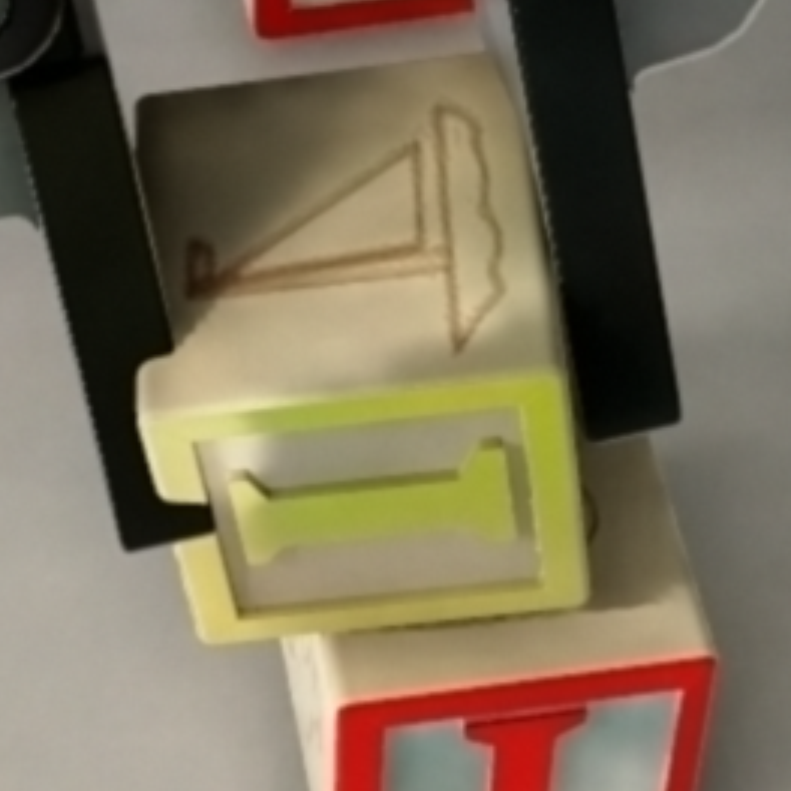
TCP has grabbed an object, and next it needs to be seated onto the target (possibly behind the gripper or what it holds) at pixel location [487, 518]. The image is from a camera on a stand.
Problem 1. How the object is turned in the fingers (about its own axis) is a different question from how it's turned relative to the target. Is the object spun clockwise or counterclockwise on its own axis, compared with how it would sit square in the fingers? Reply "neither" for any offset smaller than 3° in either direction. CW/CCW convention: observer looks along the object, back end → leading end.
clockwise
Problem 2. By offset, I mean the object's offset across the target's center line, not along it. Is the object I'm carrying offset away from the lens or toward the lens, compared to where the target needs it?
It's offset away from the lens.
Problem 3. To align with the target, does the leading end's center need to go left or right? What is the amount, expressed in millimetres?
right, 8.5 mm
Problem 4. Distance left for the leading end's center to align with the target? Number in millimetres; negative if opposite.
-8.5
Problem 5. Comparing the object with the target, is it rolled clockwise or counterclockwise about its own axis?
clockwise
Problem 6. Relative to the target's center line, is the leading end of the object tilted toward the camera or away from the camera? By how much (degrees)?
away, 2°
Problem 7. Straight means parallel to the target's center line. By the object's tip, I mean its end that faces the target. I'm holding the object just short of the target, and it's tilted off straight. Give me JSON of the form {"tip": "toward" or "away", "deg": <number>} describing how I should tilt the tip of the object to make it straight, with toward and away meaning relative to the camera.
{"tip": "toward", "deg": 2}
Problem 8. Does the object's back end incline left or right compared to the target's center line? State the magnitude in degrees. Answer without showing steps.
left, 7°
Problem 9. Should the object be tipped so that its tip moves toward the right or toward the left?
Its tip should move toward the left.
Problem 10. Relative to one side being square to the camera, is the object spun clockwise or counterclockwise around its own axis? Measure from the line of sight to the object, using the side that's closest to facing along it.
clockwise
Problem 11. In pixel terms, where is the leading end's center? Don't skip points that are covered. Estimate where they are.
(381, 462)
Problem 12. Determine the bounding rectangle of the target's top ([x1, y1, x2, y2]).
[268, 345, 724, 709]
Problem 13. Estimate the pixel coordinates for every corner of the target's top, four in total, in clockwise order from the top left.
(268, 390), (626, 345), (724, 657), (334, 709)
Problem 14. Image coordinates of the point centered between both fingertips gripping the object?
(386, 437)
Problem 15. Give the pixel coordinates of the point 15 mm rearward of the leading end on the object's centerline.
(359, 346)
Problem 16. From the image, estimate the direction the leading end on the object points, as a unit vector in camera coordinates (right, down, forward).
[0.16, 0.66, 0.74]
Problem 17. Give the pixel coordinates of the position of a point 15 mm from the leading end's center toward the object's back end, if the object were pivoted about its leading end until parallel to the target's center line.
(385, 340)
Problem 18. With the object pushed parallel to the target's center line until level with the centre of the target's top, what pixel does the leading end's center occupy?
(381, 480)
